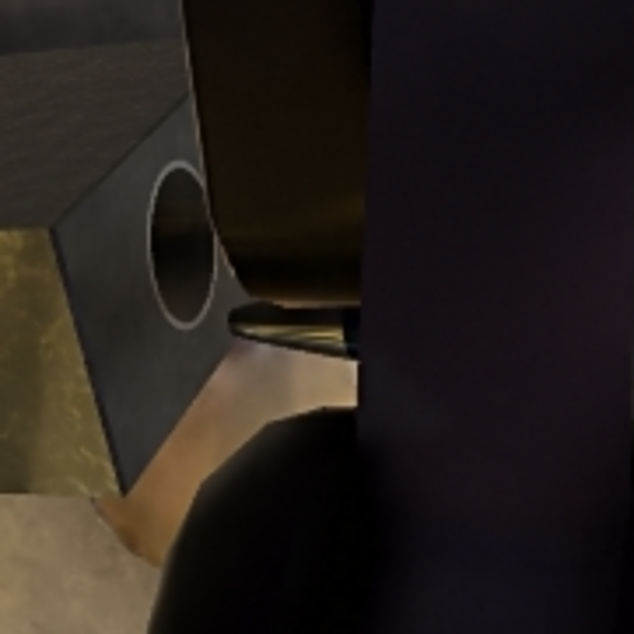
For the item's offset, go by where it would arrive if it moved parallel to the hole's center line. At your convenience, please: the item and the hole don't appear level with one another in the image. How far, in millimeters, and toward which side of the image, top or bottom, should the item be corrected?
Toward the top, 8.4 mm

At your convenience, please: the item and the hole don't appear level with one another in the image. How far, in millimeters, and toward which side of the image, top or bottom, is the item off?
Toward the bottom, 8.4 mm

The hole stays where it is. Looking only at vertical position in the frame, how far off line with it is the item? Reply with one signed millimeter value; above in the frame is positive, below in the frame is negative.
-8.4 mm

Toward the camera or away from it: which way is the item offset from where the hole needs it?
Away
